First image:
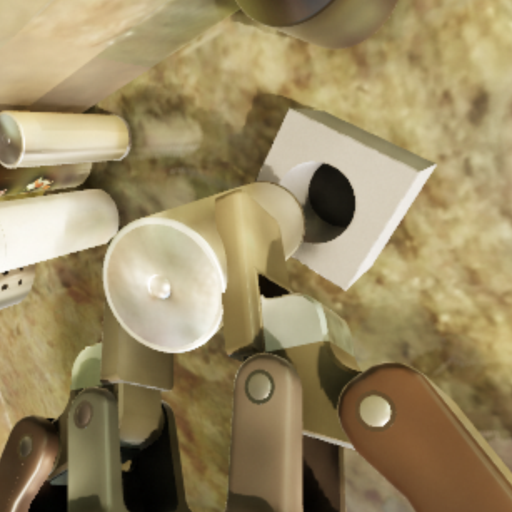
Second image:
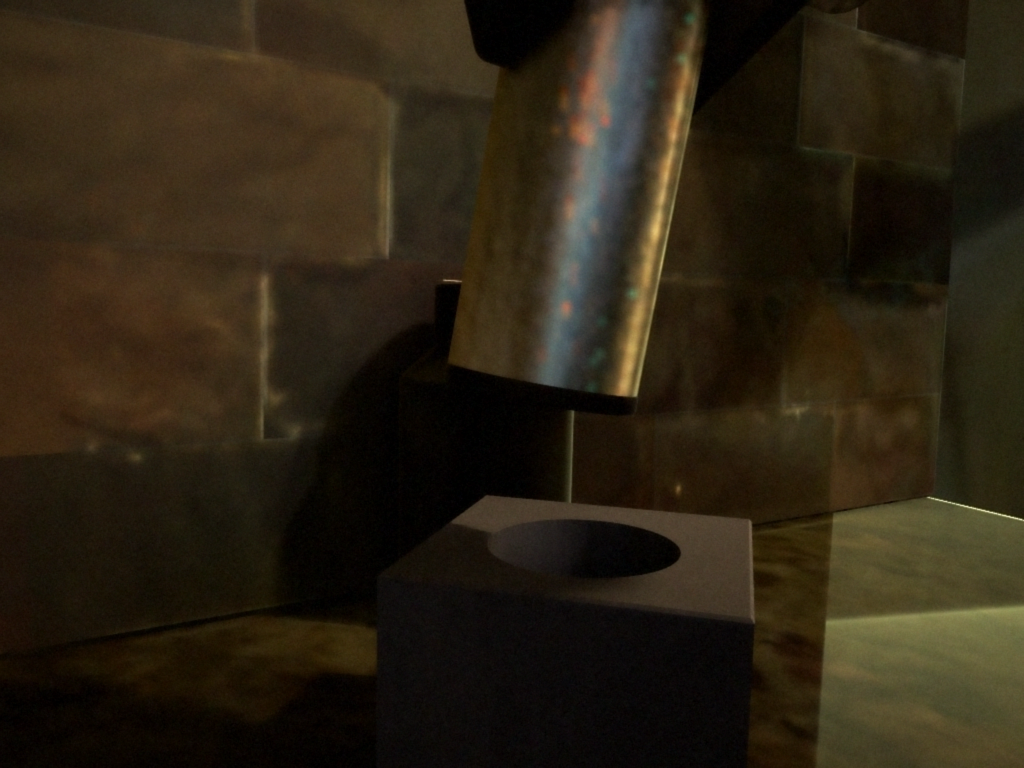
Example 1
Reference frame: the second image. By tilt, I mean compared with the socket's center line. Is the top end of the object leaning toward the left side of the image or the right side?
Right side
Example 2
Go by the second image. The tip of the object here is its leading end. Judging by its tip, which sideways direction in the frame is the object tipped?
Left
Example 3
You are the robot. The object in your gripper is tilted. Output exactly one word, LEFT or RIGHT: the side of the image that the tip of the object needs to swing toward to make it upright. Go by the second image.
RIGHT
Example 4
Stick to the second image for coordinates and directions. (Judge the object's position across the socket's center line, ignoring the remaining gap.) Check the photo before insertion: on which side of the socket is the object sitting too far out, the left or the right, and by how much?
The left, 8 mm
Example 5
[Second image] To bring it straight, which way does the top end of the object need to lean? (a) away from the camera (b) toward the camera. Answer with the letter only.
b
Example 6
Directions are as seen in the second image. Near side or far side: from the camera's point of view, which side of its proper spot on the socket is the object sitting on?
Near side
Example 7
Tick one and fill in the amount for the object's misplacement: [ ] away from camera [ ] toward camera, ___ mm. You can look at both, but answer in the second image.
Toward camera, 7 mm
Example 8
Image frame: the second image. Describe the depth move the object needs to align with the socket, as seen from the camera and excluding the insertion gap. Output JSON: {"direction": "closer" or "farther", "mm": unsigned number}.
{"direction": "farther", "mm": 7}
